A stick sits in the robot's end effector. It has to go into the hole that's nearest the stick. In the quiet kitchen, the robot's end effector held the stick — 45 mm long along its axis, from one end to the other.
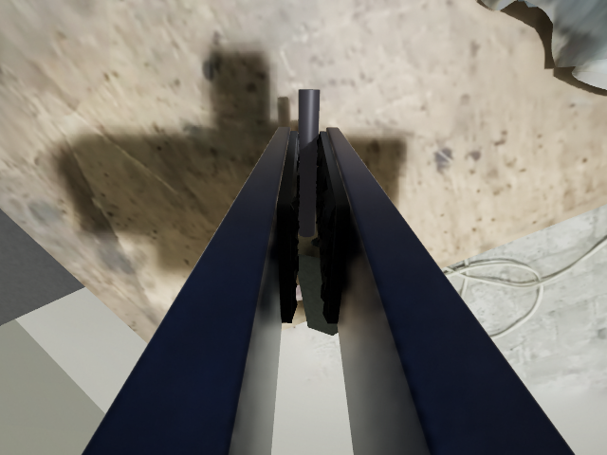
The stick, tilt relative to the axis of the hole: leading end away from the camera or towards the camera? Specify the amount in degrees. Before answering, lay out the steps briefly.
Leading end at (306,233)
30 mm back along its center line: (308,145)
If it were straight, that would be at (292,146)
The difference has a component of 0.3 px towards the camera
At about 0.67 px/mm, that's 0.3 / 0.67 = 0.4 mm
Its back end leans asin(0.4 / 30) = 1° that way, so its leading end points away from the camera
=> away, 1°
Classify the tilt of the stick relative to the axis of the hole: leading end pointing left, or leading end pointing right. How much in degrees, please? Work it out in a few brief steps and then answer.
Leading end at (306,233)
30 mm back along its center line: (308,145)
If it were straight, that would be at (292,146)
The difference has a component of 15.4 px right
At about 3.34 px/mm, that's 15.4 / 3.34 = 4.6 mm
Its back end leans asin(4.6 / 30) = 9° that way, so its leading end points left
=> left, 9°
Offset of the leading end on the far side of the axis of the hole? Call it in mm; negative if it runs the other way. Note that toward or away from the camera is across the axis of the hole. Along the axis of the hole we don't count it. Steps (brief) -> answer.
Leading end at (306,233), hole at (320,241)
Gap along the axis ≈ 3.1 mm
Pushed straight in, it lands at (307,240)
Its miss has a component of 2.8 px away from the camera
Scale that way ≈ 1.45 px/mm
Offset = 2.8 / 1.45 = 1.9 mm
=> +1.9
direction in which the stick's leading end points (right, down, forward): [-0.01, 0.88, 0.47]
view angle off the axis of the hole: 59°
